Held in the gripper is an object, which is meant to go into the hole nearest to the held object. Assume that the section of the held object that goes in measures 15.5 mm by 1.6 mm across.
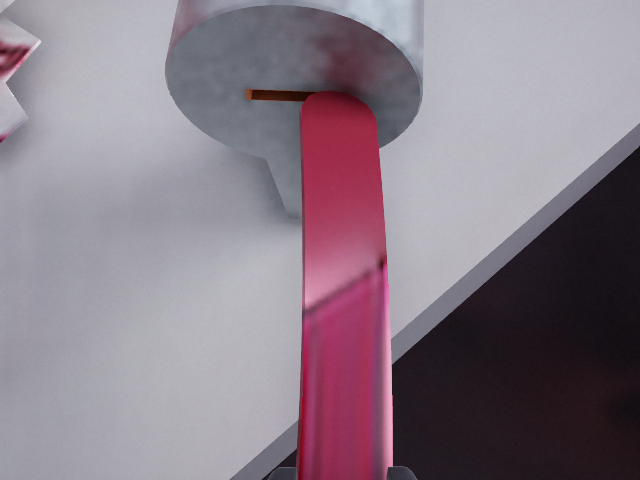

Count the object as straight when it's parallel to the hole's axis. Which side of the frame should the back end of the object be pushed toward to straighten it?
Left
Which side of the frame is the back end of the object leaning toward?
Right
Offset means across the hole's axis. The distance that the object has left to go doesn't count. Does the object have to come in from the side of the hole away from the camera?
No
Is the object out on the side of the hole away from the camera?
No
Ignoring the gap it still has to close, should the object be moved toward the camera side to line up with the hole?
No
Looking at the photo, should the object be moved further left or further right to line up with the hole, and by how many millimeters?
Further left, 9 mm
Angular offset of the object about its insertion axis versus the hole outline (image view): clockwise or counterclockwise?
clockwise
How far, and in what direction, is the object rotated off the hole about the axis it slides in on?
20.7 degrees clockwise
